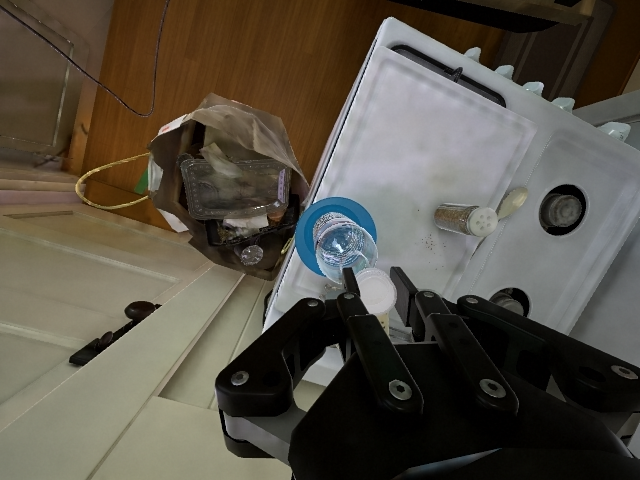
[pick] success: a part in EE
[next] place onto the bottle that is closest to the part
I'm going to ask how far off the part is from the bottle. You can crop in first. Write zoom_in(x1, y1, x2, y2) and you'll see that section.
zoom_in(330, 230, 430, 330)
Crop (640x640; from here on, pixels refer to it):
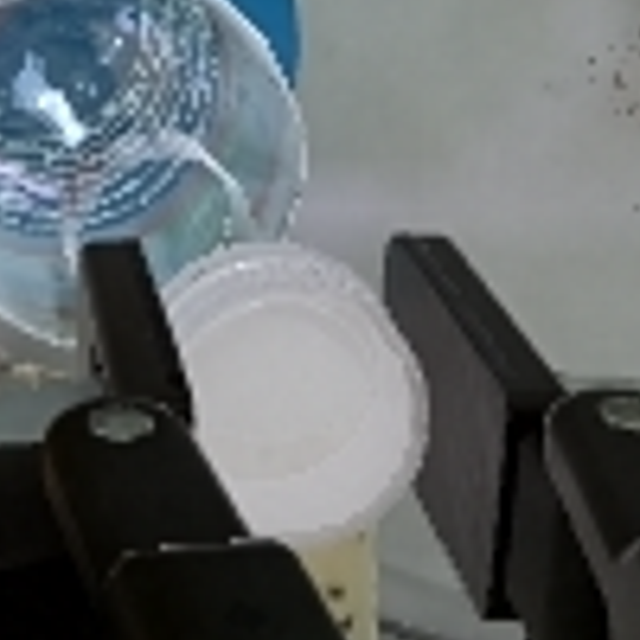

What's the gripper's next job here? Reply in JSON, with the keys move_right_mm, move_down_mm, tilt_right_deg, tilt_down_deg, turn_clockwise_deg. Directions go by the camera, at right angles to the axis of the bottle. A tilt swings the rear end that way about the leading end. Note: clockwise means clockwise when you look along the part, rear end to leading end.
{"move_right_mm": -1.3, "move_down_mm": -0.7, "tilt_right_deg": 4, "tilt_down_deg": 2, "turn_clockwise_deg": 0}

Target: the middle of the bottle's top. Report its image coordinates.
(167, 247)

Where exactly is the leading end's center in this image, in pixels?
(263, 372)

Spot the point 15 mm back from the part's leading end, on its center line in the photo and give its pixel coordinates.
(293, 425)

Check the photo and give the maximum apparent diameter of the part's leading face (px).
271 px

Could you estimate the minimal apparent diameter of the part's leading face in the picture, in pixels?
256 px

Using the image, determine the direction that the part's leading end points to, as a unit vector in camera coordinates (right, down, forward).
[0.01, -0.15, 0.99]

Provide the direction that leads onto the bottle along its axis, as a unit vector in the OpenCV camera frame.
[-0.07, -0.19, 0.98]

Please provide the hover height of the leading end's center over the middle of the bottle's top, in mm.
41.9 mm

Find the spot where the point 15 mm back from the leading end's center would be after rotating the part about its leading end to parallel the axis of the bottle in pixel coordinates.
(305, 431)

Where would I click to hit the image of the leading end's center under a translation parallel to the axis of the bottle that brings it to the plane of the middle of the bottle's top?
(177, 251)

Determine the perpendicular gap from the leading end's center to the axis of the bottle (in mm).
1.5 mm

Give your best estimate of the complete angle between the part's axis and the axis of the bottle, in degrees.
5 deg
